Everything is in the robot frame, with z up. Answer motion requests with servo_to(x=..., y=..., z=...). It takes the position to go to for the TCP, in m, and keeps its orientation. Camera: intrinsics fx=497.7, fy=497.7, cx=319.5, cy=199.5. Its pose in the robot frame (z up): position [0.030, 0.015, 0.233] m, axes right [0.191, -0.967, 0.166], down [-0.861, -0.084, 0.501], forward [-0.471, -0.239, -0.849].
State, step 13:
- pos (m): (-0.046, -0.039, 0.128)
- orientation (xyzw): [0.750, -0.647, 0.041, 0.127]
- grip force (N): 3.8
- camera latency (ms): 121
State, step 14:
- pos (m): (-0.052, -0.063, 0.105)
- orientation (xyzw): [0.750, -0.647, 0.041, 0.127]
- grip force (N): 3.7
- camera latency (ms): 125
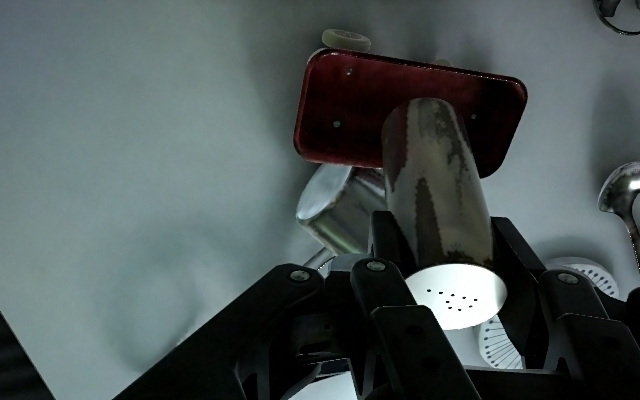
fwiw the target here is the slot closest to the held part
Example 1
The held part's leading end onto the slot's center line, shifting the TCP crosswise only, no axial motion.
servo_to(x=-0.052, y=-0.063, z=0.105)
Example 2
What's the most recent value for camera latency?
125 ms
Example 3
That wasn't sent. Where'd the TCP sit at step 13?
(-0.046, -0.039, 0.128)
